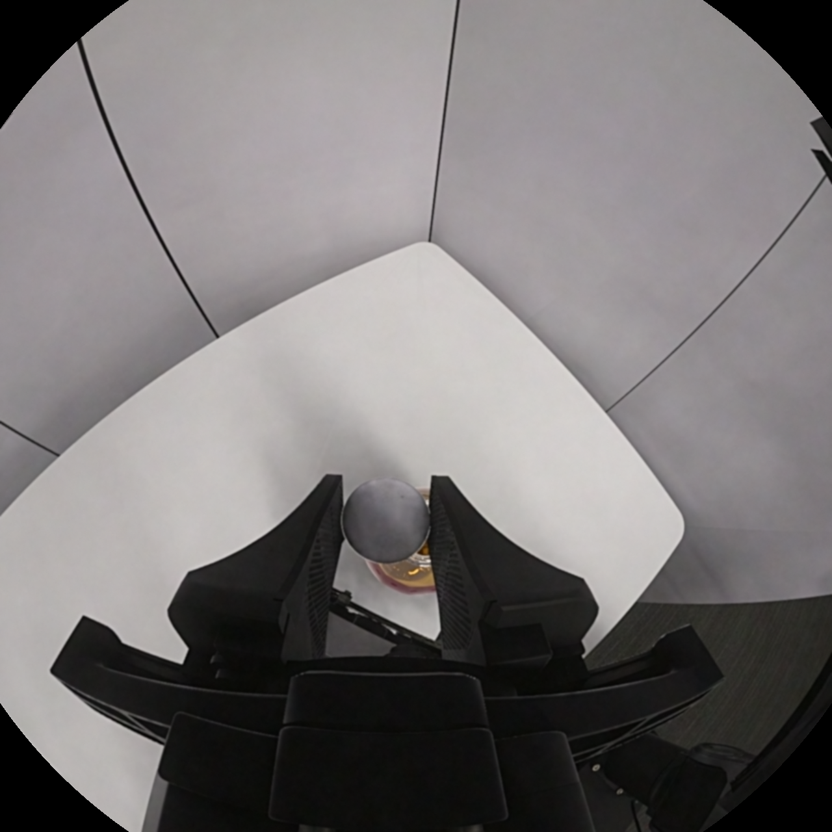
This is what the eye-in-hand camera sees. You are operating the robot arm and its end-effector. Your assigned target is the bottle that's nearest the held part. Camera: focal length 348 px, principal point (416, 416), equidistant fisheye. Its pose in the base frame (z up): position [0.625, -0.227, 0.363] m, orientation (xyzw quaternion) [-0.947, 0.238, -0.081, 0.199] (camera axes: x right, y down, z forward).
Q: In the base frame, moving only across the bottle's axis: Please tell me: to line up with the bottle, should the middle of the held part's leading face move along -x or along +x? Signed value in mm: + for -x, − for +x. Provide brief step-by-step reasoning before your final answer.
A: Move right ≈ 16.7 mm, along [0.88, -0.48, 0.00]
Move toward the bottom of the picture ≈ 0.4 mm, along [-0.48, -0.88, 0.00]
x: 16.7 × 0.88 + 0.4 × -0.48 = 14.5 mm
Answer: -14.5
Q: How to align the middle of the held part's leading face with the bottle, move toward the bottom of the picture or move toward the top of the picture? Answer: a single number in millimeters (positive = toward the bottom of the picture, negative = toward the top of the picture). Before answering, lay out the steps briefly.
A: Lower end at (386, 523), bottle at (428, 528)
Gap along the axis ≈ 13.8 mm
Pushed straight on, it lands at (387, 527)
Its miss has a component of 0.9 px toward the top of the picture
Scale that way ≈ 2.41 px/mm
Offset = 0.9 / 2.41 = 0.4 mm
Answer: 0.4
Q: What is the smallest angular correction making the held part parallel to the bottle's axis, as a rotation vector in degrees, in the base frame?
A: [0, 0, 0]
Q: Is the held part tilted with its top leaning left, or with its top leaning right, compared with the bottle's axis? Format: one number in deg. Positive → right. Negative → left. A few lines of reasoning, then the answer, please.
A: Lower end at (386, 523)
10 mm back along its center line: (385, 520)
If it were straight, that would be at (386, 520)
The difference has a component of 0.2 px left
At about 2.94 px/mm, that's 0.2 / 2.94 = 0.1 mm
Its top leans asin(0.1 / 10) = 1° that way, so its lower end points right
Answer: -1
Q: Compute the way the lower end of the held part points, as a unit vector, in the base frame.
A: [0.01, 0.00, -1.00]
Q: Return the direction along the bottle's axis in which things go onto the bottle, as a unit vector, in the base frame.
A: [0.00, 0.00, -1.00]
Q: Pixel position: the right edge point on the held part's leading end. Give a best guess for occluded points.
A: (427, 524)
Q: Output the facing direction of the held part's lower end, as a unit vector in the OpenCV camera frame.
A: [-0.05, 0.41, 0.91]
